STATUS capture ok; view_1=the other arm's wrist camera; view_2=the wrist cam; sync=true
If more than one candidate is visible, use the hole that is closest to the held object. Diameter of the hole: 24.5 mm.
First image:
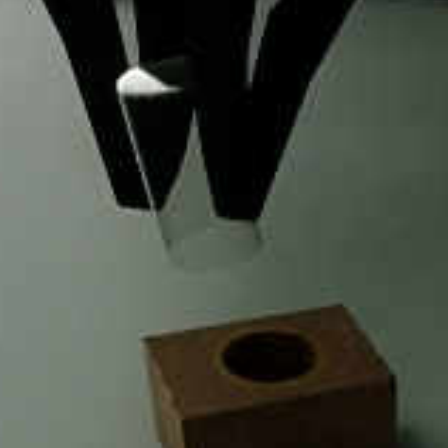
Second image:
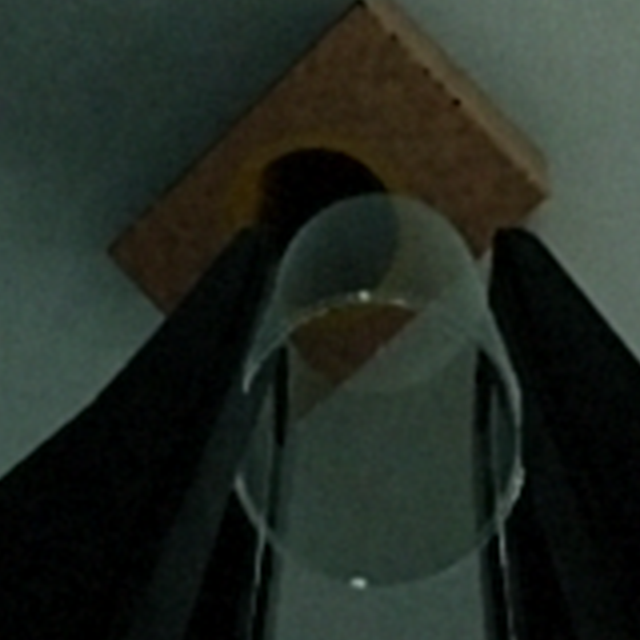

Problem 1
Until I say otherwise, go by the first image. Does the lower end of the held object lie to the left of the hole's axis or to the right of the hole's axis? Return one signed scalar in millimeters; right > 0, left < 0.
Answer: -11.5

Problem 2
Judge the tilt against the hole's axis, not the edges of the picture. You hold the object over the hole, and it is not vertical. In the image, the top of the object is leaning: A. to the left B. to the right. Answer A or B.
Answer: A

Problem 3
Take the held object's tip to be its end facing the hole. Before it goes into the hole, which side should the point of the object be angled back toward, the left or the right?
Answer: It should be angled back toward the left.

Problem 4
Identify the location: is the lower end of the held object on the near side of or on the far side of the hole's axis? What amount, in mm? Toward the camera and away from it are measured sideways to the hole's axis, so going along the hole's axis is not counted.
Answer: Far side, 6.4 mm
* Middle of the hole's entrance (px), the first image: (270, 356)
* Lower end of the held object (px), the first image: (214, 248)
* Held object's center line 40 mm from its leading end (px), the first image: (168, 78)
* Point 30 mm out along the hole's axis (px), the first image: (262, 247)
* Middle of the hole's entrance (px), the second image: (317, 230)
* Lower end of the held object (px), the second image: (377, 293)
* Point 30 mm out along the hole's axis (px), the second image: (262, 297)
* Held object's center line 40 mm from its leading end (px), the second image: (376, 439)
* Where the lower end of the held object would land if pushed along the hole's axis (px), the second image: (405, 232)
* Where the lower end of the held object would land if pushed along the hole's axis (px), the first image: (224, 344)
